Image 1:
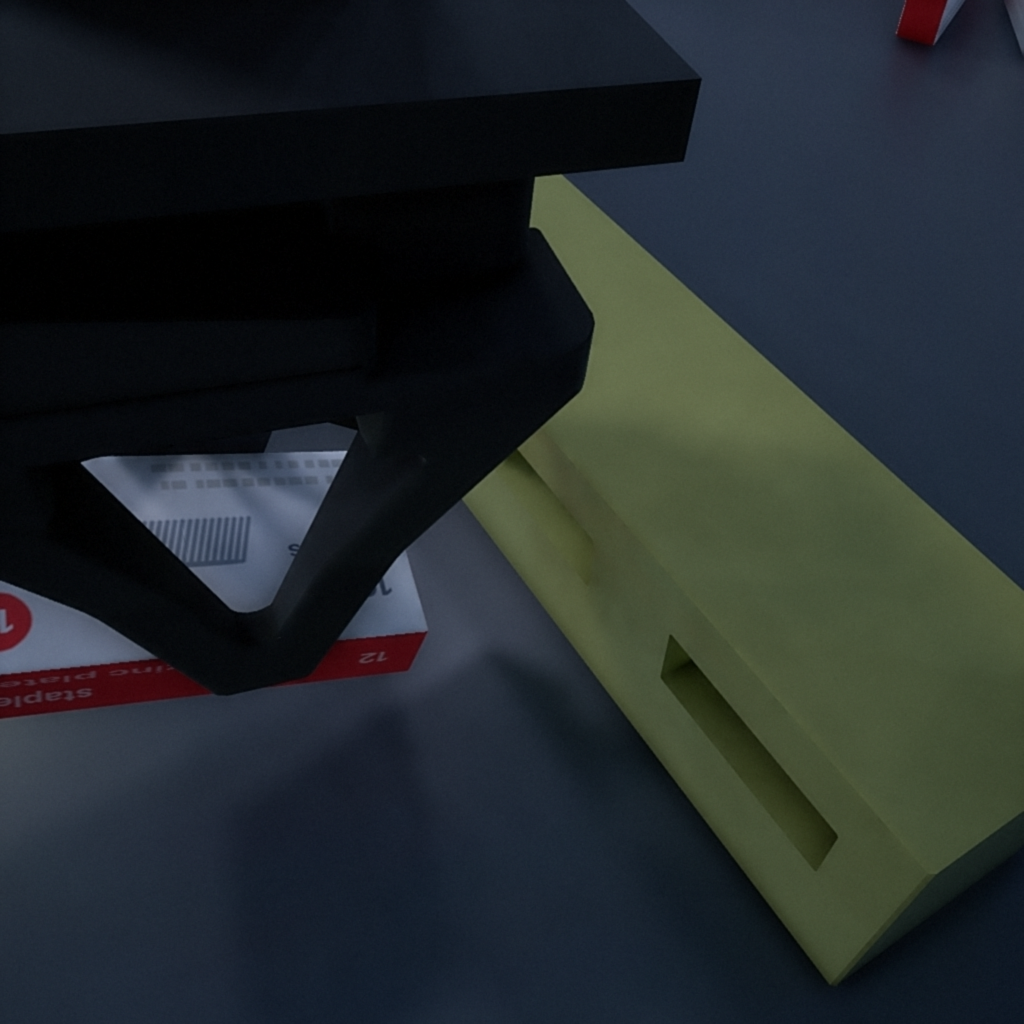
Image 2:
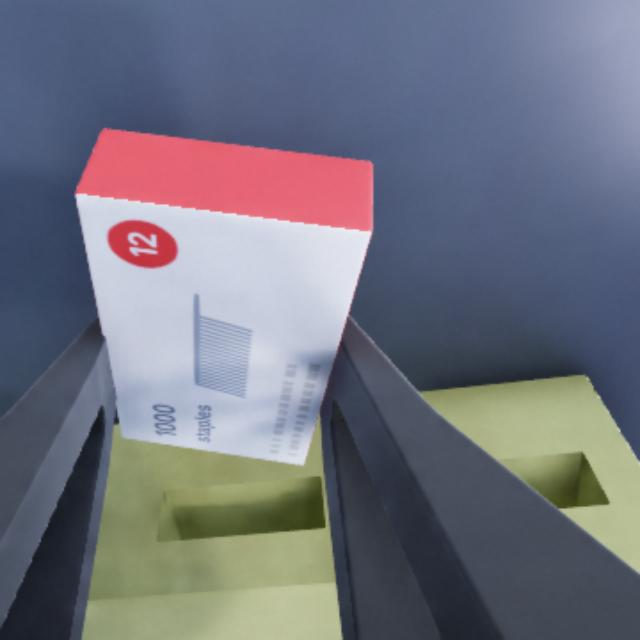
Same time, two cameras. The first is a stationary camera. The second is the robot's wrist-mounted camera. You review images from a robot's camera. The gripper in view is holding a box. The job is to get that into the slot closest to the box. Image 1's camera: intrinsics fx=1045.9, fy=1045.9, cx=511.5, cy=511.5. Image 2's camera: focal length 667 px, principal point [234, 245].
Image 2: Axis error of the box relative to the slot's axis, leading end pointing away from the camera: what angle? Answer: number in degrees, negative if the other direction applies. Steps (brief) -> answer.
If it were straight, the box would be seen about 46° from end-on
It's seen about 26° from end-on
Its tail end leans 46 - 26 = 20° nearer to the camera, so its leading end points further from the camera
Final answer: 20
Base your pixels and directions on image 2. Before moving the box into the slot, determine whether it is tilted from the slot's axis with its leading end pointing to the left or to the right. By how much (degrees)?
8° left
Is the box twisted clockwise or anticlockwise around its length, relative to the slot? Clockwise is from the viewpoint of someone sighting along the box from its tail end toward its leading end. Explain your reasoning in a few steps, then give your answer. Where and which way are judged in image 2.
Across its leading end, its midline runs from [129, 409] to [306, 435]
Matched to the slot, that would run from [127, 419] to [306, 424]
So it's rolled about 7° clockwise
Final answer: clockwise
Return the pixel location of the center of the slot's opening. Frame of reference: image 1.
[531, 492]
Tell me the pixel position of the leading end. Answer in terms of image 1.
[393, 557]
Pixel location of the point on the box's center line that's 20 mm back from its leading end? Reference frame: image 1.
[272, 565]
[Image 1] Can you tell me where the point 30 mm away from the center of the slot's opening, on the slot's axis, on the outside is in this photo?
[378, 565]
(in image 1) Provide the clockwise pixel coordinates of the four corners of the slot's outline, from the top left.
[477, 400], [593, 540], [588, 588], [479, 451]
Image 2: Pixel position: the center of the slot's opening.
[240, 508]
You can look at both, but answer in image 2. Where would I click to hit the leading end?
[217, 422]
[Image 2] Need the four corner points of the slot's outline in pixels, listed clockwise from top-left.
[163, 490], [320, 476], [325, 528], [156, 542]
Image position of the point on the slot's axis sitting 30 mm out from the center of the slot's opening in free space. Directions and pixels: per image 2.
[214, 411]
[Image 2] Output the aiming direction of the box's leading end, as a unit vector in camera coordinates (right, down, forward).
[-0.04, 0.66, 0.75]
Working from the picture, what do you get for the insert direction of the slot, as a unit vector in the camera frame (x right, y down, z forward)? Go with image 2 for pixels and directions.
[0.18, 0.85, 0.50]
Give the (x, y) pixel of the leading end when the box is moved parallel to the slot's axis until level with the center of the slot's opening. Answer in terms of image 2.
[240, 509]
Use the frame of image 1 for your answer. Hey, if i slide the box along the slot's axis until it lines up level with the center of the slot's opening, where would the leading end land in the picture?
[531, 491]
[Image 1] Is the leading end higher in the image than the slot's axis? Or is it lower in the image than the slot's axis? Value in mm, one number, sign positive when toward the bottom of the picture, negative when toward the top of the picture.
-0.1
